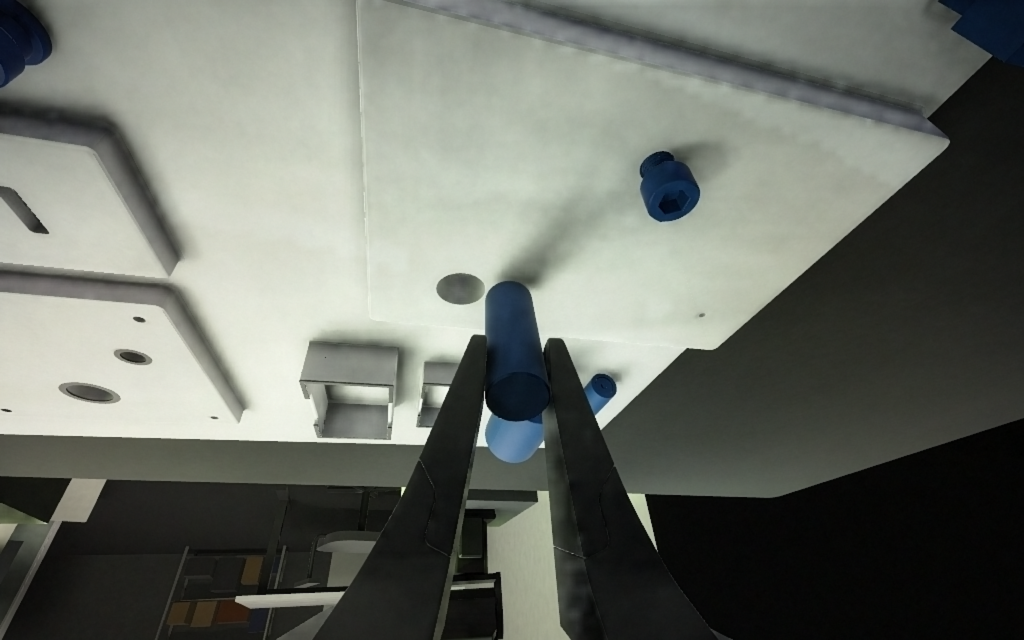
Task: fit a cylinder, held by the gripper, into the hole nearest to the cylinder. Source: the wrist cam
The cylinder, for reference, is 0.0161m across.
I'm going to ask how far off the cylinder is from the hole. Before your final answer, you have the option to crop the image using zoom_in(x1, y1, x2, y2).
zoom_in(370, 210, 640, 480)
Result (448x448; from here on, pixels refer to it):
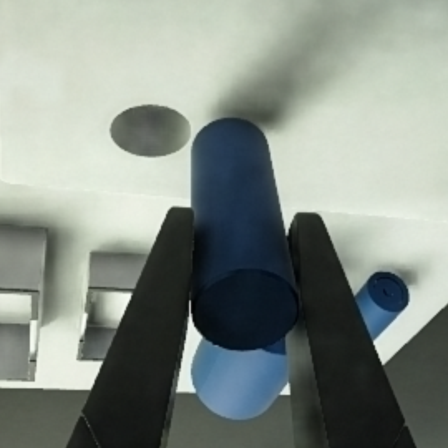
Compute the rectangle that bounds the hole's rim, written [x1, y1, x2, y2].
[110, 105, 191, 157]
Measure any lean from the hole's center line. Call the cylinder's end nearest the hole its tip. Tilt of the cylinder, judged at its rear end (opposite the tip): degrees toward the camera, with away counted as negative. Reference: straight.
23°
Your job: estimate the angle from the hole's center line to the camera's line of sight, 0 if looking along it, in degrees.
50
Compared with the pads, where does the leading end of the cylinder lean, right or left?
left
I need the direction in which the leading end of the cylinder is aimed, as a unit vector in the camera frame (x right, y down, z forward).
[-0.05, -0.52, 0.85]
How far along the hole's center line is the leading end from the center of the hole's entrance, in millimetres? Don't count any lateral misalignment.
5.8 mm
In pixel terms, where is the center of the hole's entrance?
(151, 132)
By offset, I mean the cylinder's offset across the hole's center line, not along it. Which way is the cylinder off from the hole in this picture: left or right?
right
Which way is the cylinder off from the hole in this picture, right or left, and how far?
Right, 16.2 mm
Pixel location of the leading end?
(229, 151)
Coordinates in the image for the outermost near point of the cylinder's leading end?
(230, 116)
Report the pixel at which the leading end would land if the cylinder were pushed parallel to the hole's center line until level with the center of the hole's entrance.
(228, 129)
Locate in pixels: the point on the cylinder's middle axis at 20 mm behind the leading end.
(235, 204)
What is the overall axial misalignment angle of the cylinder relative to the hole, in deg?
23
